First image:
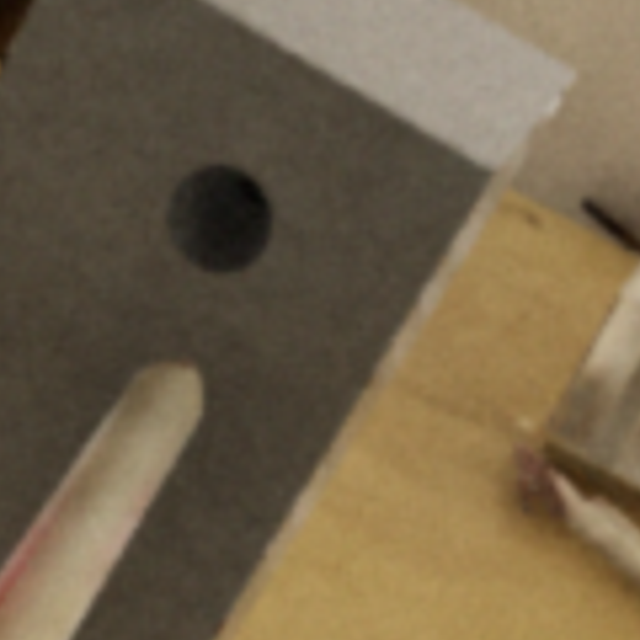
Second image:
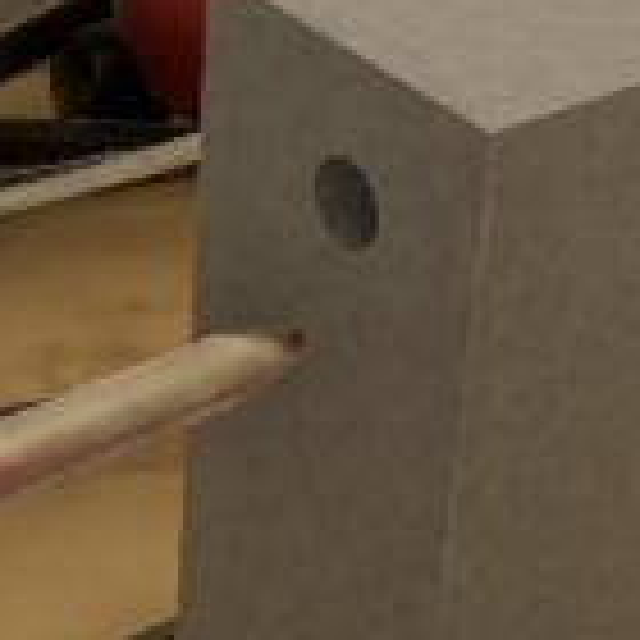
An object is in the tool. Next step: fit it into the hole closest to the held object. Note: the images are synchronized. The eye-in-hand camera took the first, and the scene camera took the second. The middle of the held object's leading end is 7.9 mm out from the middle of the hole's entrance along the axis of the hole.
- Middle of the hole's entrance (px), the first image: (219,220)
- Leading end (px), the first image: (185,369)
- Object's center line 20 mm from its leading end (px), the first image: (131,454)
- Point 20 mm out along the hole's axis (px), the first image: (141,288)
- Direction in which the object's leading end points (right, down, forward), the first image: [0.26, -0.44, 0.86]
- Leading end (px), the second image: (297,340)
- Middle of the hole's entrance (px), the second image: (346,203)
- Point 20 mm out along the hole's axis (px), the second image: (151,269)
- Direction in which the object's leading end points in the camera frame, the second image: [0.66, -0.22, 0.71]
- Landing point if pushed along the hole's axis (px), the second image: (370,312)
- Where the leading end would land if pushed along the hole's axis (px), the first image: (213,340)
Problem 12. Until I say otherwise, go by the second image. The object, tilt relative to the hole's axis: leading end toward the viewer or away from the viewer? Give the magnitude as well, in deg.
6° away
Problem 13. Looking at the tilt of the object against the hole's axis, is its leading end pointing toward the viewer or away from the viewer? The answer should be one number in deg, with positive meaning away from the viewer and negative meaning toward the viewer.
6
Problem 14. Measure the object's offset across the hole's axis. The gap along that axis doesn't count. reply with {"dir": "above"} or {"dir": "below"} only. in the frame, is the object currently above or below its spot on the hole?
{"dir": "below"}
